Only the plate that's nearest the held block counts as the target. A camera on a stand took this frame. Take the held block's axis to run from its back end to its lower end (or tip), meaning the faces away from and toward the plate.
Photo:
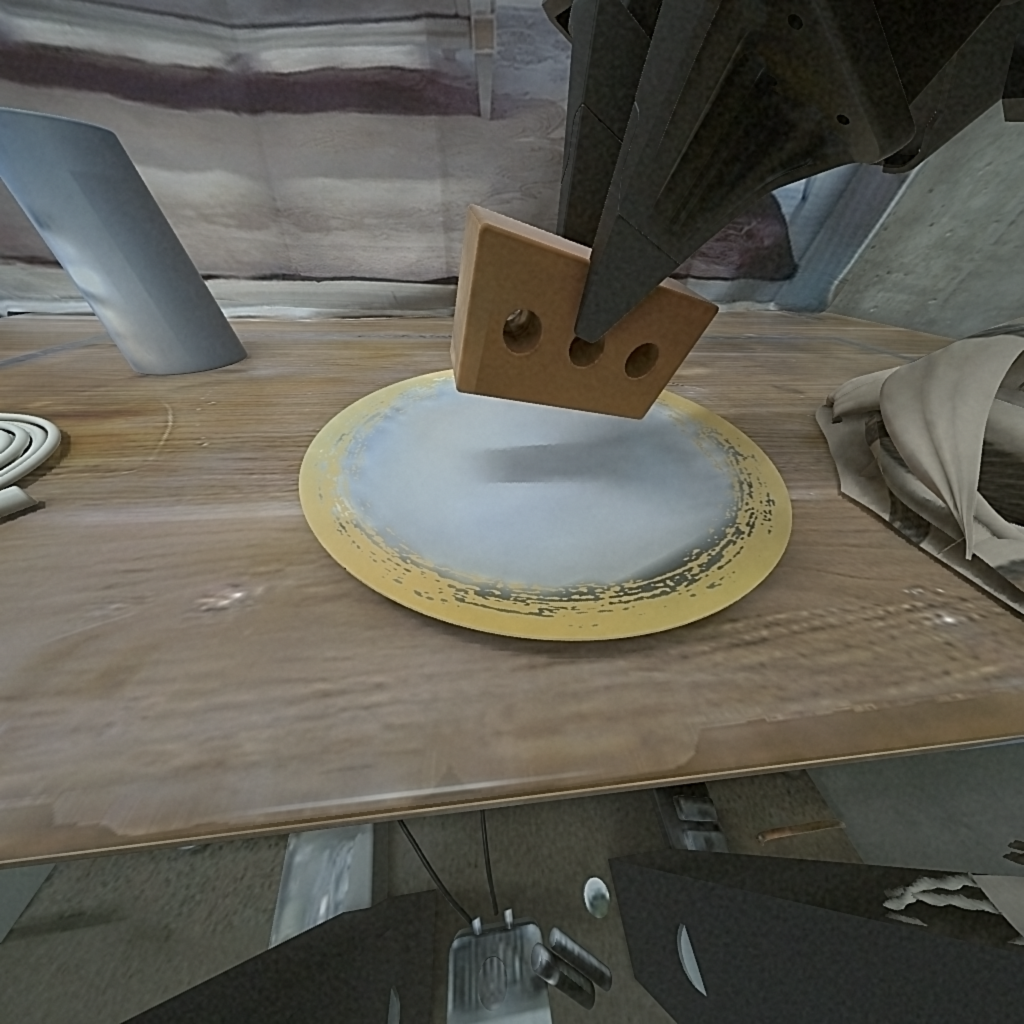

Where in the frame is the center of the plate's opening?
(539,430)

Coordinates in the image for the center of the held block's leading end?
(550,389)

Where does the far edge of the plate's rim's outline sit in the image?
(546,366)

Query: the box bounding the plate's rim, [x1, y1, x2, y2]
[306, 365, 783, 627]

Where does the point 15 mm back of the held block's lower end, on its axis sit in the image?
(562,360)

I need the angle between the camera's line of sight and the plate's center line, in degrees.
63.0

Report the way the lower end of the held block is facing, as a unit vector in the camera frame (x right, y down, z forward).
[-0.28, 0.62, 0.73]

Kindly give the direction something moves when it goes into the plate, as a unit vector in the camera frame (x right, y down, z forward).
[-0.03, 0.74, 0.68]

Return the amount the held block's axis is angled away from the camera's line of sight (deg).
66.1

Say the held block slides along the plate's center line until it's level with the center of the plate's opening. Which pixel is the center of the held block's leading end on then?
(544,441)

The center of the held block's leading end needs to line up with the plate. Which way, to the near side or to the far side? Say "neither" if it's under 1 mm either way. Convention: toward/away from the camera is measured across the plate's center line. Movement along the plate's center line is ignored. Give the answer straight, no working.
far side

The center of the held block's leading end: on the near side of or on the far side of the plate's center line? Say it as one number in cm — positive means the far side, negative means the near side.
-1.3

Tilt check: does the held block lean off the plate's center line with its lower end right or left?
left

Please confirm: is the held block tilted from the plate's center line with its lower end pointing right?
no

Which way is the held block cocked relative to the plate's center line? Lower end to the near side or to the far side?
far side

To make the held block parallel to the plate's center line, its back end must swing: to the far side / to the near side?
far side

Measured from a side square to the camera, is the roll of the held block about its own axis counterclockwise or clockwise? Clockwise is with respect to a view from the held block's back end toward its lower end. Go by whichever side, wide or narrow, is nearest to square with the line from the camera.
counterclockwise

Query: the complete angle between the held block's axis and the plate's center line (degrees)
16.0
